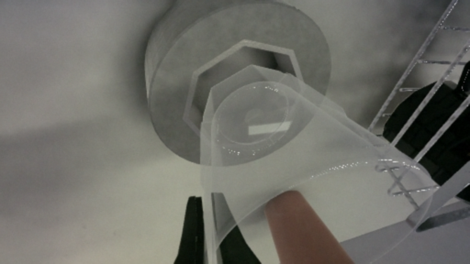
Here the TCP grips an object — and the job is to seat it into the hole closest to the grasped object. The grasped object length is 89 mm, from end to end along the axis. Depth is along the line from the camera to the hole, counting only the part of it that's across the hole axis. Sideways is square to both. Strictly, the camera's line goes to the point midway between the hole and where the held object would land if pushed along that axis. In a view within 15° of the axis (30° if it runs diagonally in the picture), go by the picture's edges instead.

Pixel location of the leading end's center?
(252, 114)
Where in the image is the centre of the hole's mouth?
(247, 103)
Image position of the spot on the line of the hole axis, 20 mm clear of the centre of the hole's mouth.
(258, 121)
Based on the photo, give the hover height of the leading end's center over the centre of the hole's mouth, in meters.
0.0110
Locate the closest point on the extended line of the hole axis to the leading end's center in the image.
(252, 112)
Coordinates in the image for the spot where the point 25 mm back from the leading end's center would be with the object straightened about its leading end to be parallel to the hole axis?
(268, 140)
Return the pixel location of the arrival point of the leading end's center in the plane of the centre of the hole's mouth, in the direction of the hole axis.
(246, 104)
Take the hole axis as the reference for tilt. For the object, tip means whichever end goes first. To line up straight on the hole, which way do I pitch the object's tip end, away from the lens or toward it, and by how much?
Toward the lens, 6°
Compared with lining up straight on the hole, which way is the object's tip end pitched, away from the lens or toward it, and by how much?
Away from the lens, 6°
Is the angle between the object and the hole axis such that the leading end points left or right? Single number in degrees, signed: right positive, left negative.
+2
